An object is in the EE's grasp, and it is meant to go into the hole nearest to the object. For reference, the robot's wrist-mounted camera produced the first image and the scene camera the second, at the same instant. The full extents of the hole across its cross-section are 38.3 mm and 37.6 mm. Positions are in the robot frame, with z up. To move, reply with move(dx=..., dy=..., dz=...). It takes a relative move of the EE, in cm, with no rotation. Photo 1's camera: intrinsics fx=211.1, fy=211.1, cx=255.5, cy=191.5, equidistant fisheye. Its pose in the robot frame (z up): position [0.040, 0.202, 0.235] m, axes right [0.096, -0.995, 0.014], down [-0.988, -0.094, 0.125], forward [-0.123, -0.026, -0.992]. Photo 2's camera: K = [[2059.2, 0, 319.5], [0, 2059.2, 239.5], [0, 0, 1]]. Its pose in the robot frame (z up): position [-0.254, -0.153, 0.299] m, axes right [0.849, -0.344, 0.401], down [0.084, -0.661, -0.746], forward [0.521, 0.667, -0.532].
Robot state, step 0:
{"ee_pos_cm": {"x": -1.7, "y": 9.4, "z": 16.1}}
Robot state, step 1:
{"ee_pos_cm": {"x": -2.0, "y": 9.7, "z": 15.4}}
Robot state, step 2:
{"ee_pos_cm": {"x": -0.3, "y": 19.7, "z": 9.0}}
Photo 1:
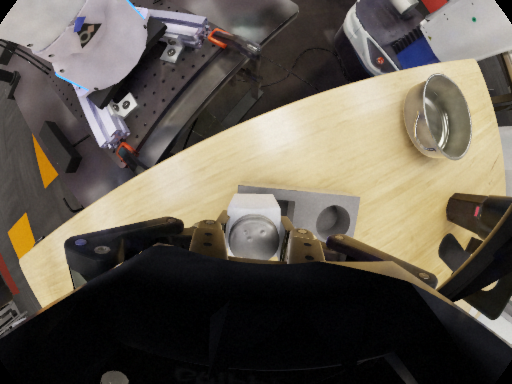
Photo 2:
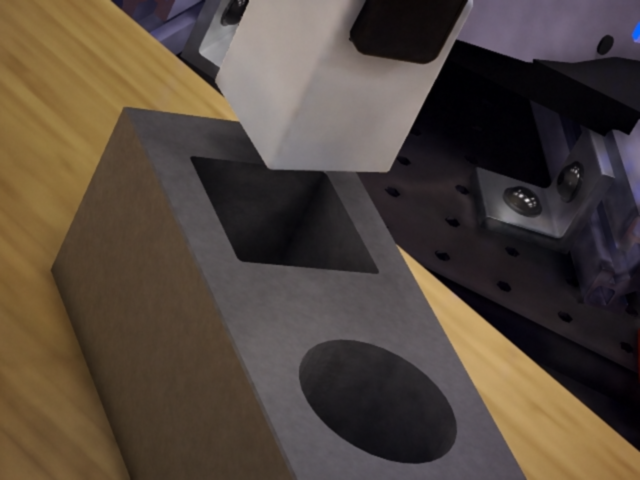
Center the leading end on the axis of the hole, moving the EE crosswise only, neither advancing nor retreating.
move(dx=-0.7, dy=-2.0, dz=0.0)
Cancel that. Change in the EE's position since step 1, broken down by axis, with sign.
{"x": 1.7, "y": 10.0, "z": -6.4}
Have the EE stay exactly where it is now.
move(dx=0.0, dy=0.0, dz=0.0)
